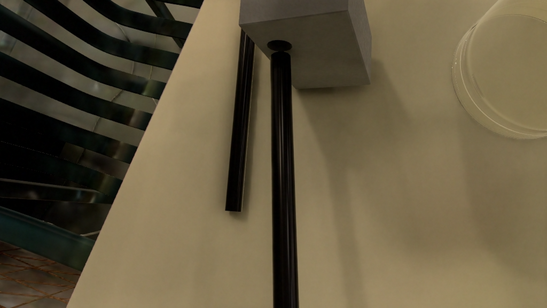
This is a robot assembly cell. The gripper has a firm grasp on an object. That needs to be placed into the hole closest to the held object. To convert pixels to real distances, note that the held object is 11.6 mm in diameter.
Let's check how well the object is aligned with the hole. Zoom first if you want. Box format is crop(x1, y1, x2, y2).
crop(220, 20, 330, 130)
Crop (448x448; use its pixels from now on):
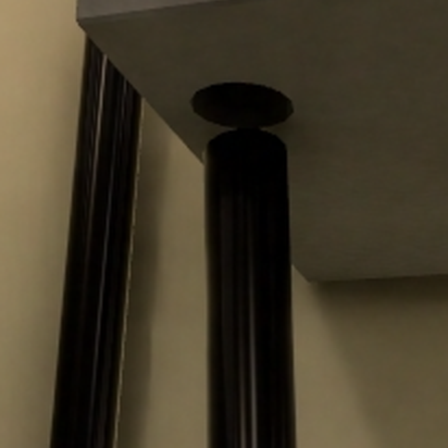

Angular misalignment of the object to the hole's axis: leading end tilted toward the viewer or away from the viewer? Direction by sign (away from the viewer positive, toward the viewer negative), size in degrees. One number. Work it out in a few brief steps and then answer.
If it were straight, the object would be seen about 66° from end-on
It's seen about 55° from end-on
Its rear end leans 66 - 55 = 11° toward the viewer, so its leading end points away from the viewer
So: 11

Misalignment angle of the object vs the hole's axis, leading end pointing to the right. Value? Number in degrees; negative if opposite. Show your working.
Leading end at (245, 153)
30 mm back along its center line: (250, 348)
If it were straight, that would be at (231, 365)
The difference has a component of 16.7 px to the right
At about 7.58 px/mm, that's 16.7 / 7.58 = 2.2 mm
Its rear end leans asin(2.2 / 30) = 4° that way, so its leading end points to the left
So: -4

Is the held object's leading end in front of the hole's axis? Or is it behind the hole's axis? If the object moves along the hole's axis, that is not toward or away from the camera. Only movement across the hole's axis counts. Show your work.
Leading end at (245, 153), hole at (242, 106)
Gap along the axis ≈ 3.8 mm
Pushed straight in, it lands at (247, 127)
Its miss has a component of 20.9 px away from the viewer
Scale that way ≈ 3.24 px/mm
Offset = 20.9 / 3.24 = 6.5 mm
So: behind

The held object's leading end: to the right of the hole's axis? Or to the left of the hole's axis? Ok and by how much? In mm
right, 0.9 mm
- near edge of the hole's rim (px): (243, 82)
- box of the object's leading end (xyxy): [203, 128, 286, 178]
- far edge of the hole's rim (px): (240, 128)
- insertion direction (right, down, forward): [0.06, -0.99, 0.15]
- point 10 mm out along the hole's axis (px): (237, 177)
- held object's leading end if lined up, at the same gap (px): (240, 133)
